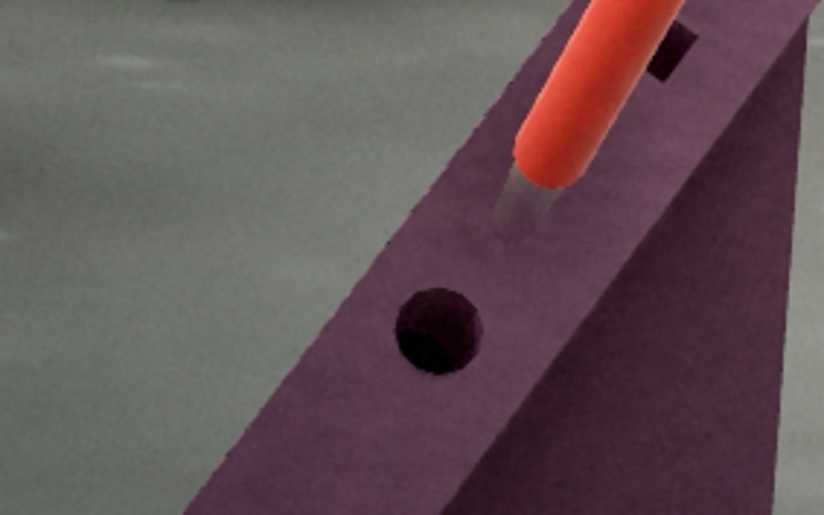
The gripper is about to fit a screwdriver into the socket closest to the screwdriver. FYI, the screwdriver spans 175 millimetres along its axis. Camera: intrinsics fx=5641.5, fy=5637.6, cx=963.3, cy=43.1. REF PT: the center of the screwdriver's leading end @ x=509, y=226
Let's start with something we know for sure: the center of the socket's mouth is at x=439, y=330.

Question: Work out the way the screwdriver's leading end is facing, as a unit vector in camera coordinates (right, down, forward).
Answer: [-0.29, 0.43, 0.86]
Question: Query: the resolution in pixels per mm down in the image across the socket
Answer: 12.0
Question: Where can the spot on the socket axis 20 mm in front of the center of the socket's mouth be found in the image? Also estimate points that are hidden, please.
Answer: x=481, y=272
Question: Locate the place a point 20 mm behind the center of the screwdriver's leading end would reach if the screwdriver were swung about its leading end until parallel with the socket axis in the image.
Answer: x=554, y=163
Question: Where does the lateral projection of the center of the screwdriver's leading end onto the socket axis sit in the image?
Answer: x=451, y=313
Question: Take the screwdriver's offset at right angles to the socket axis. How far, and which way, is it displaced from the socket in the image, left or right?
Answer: 4.5 mm right
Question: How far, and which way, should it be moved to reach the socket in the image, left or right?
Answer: 4.5 mm left
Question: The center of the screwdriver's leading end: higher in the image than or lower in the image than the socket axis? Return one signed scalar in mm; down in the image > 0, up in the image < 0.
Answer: -7.4
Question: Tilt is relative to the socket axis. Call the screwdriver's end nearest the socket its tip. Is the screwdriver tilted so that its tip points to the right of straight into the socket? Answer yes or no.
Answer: no
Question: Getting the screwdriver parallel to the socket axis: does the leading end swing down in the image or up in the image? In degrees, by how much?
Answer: 9.4° up
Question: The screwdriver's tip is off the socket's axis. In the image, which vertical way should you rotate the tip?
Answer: Up
